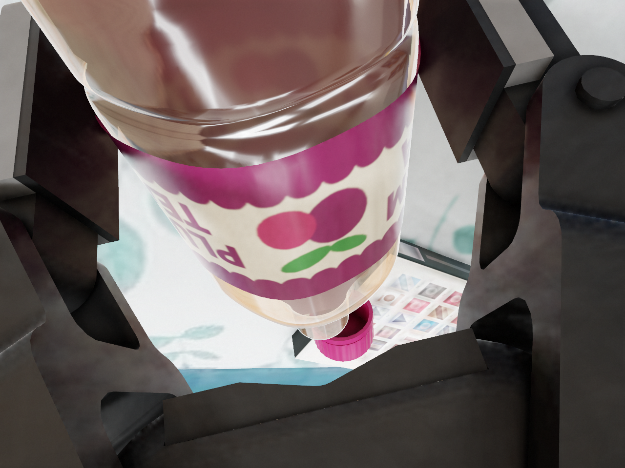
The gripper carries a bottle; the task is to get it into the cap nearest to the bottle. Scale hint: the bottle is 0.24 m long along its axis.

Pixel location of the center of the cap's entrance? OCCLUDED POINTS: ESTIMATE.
(340, 313)
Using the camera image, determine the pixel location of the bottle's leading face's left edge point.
(293, 318)
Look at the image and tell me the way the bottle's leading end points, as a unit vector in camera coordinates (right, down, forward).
[0.12, 0.58, 0.81]
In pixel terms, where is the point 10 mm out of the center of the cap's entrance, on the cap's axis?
(338, 300)
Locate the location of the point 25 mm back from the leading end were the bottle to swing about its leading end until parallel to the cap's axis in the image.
(313, 277)
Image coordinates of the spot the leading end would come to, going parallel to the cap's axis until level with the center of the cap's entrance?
(323, 325)
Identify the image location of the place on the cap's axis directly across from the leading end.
(338, 301)
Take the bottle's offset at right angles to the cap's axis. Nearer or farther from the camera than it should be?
nearer
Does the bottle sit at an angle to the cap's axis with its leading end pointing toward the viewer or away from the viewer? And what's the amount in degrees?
Away, 12°
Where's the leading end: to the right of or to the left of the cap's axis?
Left
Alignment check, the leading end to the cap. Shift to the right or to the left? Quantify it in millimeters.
Right, 8.9 mm
